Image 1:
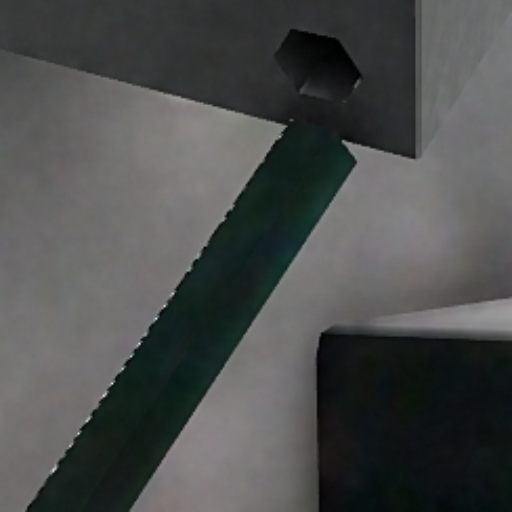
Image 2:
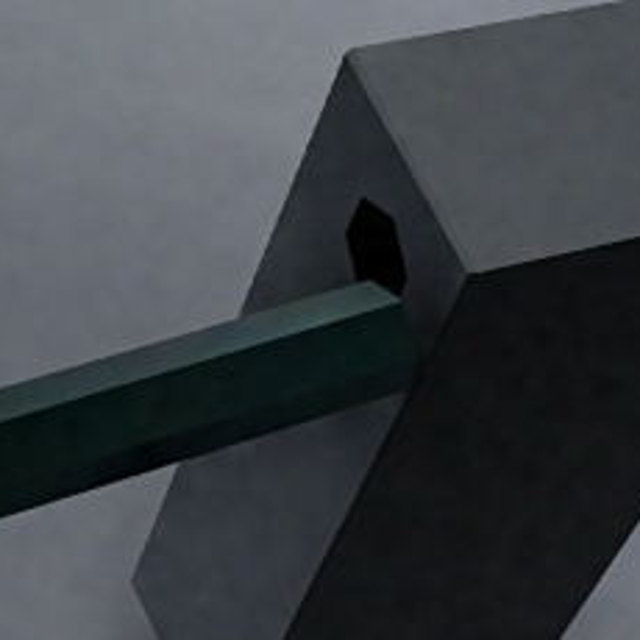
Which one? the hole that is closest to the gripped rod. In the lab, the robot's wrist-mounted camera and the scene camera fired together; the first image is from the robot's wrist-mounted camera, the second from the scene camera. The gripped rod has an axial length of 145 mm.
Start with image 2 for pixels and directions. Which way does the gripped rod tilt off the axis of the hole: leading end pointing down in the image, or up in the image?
Up
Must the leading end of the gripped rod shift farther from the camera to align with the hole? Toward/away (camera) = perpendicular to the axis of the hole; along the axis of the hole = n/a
Yes
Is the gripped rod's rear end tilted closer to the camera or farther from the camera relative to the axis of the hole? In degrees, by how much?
0 deg
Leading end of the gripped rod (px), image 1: (317,149)
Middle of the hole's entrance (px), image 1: (317,66)
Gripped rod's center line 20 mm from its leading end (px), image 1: (203,320)
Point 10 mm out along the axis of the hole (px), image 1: (261,148)
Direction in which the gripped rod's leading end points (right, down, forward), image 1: [0.55, -0.80, 0.23]
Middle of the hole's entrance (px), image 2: (376,255)
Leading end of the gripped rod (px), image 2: (386,335)
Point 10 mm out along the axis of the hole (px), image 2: (251,282)
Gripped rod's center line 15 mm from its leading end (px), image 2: (196,393)
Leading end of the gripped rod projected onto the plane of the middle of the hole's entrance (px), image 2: (423,327)
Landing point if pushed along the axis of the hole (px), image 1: (332,126)
